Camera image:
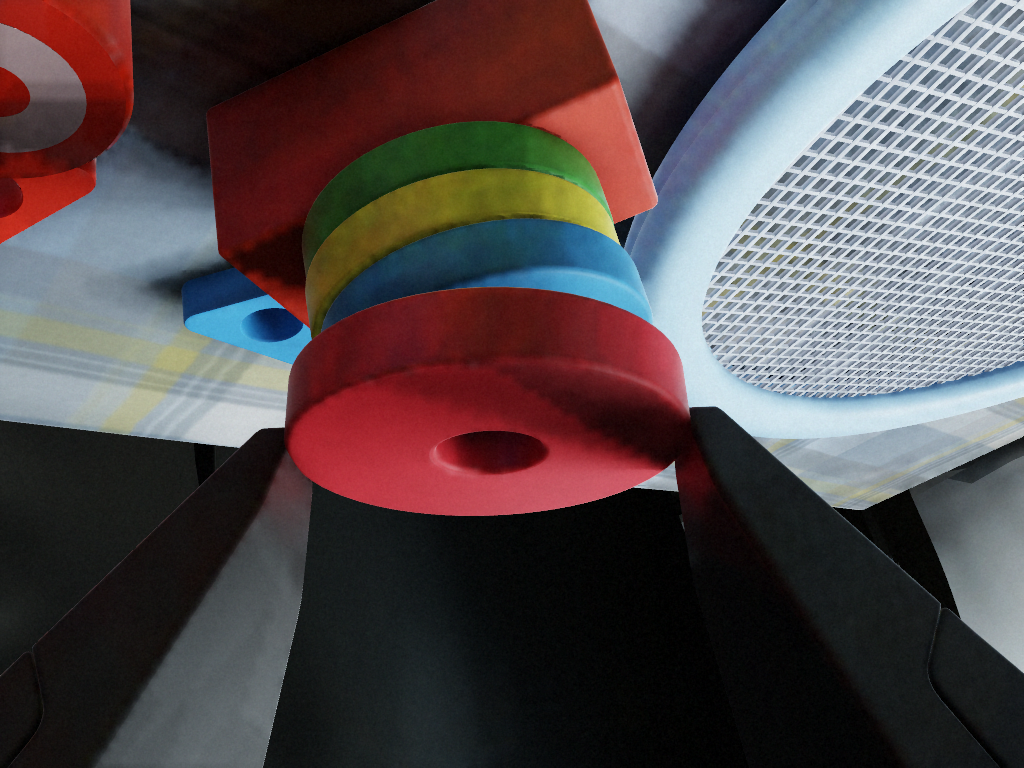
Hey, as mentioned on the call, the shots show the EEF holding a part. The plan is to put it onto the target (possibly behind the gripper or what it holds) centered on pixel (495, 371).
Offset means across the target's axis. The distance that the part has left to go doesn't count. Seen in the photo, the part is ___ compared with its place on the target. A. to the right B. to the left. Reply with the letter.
B

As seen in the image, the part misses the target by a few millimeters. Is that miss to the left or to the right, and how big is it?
To the left, 1.5 mm

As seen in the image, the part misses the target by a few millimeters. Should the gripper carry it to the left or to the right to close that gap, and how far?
To the right, 1.5 mm

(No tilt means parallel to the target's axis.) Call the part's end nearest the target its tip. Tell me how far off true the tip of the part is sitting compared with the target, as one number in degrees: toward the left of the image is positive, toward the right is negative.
-10.6°

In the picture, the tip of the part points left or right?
right

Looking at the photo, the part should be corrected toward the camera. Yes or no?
No
